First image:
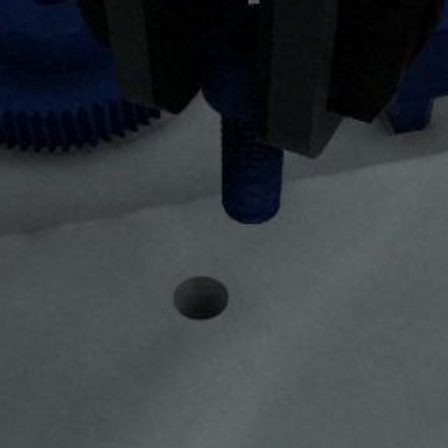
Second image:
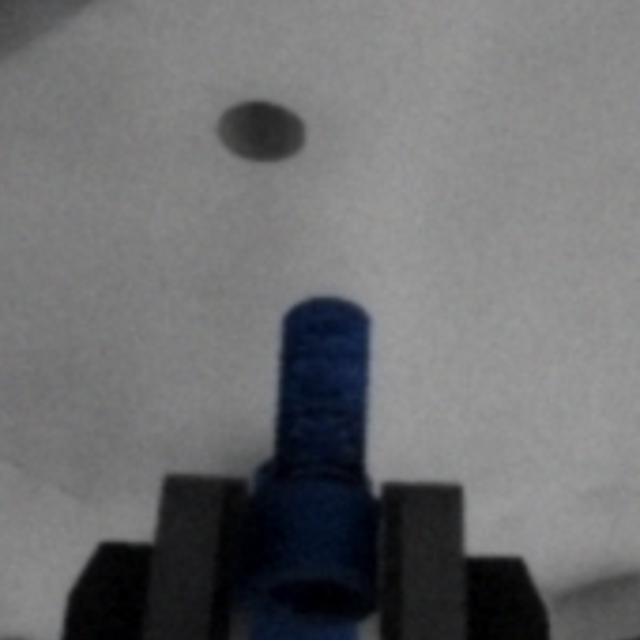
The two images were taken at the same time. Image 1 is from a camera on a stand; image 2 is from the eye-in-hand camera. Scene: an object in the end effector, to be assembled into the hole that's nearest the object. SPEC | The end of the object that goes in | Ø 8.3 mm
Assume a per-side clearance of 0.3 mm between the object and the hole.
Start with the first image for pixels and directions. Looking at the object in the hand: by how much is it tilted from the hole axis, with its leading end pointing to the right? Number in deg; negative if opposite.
0.3

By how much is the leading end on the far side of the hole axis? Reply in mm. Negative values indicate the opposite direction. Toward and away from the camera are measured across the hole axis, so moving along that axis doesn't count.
-2.1

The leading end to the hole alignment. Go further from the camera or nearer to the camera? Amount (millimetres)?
further, 2.1 mm

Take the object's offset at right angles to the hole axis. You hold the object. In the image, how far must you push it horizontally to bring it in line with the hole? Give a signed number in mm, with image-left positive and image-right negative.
+7.9 mm

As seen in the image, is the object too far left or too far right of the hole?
Too far right

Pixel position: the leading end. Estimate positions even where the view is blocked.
[250, 203]

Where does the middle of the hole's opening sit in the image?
[200, 297]

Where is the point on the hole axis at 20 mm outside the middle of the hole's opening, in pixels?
[195, 213]

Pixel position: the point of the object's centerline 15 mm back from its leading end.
[251, 123]

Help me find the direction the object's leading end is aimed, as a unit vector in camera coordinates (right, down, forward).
[0.12, 0.64, 0.75]

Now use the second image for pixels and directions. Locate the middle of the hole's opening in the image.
[261, 133]

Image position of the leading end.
[326, 319]

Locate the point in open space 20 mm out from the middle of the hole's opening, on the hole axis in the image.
[246, 292]

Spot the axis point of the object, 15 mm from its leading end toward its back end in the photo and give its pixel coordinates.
[317, 458]

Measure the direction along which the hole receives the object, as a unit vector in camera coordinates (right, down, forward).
[0.05, -0.86, 0.50]

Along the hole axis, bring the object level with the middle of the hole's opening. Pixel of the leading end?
[339, 124]

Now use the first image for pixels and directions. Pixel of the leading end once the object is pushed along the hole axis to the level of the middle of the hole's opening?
[249, 306]

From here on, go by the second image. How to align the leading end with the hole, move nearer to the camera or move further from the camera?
further
